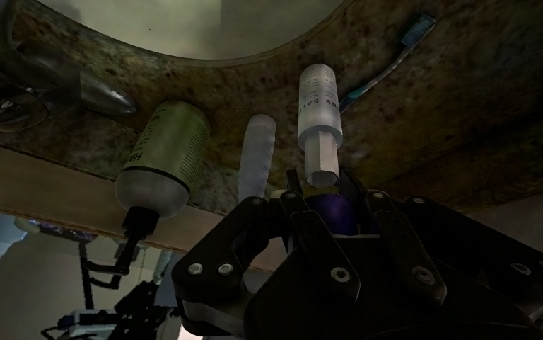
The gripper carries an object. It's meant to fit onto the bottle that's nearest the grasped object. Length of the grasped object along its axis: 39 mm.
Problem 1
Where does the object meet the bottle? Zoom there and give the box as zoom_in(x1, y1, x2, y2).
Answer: zoom_in(270, 130, 370, 230)
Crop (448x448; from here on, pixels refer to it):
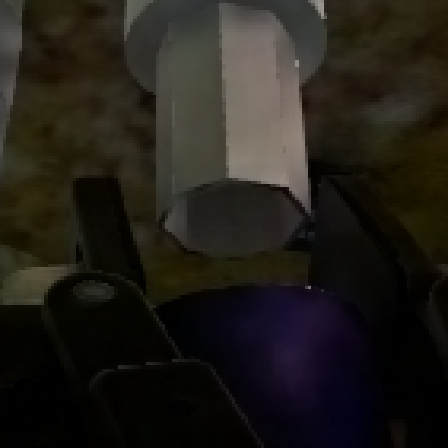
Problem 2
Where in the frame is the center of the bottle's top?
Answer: (233, 221)
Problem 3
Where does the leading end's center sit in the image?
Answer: (242, 342)
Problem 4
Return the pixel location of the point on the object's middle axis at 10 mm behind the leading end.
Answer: (251, 407)
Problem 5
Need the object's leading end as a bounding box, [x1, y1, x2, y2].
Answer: [119, 281, 368, 393]
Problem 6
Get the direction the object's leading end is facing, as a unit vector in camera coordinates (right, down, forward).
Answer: [0.01, -0.81, 0.59]
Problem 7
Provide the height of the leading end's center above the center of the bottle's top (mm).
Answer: 20.8
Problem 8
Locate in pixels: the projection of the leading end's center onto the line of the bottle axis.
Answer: (239, 342)
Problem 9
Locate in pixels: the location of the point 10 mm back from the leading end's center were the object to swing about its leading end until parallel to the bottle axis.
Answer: (245, 407)
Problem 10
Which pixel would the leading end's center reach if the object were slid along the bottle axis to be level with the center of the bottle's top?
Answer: (235, 222)
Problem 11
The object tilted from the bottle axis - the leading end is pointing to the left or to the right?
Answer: Left
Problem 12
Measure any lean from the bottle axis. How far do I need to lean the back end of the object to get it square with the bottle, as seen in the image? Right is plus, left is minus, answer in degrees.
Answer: -4°
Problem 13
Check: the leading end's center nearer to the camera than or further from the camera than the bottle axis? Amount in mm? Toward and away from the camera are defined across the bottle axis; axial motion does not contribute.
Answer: 0.1 mm further
